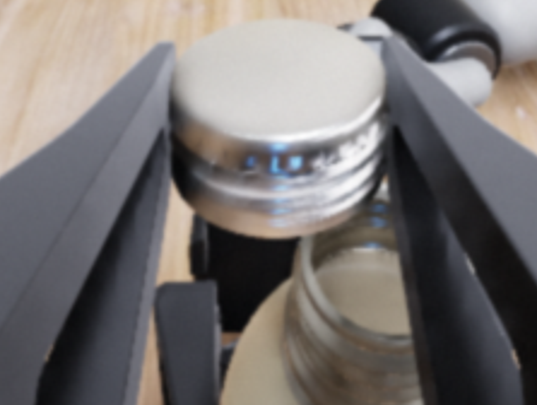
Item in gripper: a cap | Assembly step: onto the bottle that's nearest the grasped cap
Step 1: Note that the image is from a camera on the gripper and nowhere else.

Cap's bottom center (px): (279, 150)
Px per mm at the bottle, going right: 5.3

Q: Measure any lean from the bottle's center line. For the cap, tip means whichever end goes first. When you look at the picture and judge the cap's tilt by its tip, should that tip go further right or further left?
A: The tip should go further left.
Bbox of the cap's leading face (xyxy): [170, 87, 386, 238]

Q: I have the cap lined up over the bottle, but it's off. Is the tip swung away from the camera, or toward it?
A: Toward the camera.

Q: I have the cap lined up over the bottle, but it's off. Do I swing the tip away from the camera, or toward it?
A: Away from the camera.
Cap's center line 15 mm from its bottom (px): (279, 77)

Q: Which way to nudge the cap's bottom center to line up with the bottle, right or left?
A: Right
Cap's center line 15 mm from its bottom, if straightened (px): (280, 85)
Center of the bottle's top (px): (385, 252)
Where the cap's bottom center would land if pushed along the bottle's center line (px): (277, 236)
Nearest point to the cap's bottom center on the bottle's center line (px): (395, 165)
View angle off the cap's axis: 51.0°
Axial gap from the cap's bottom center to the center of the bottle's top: 22.4 mm
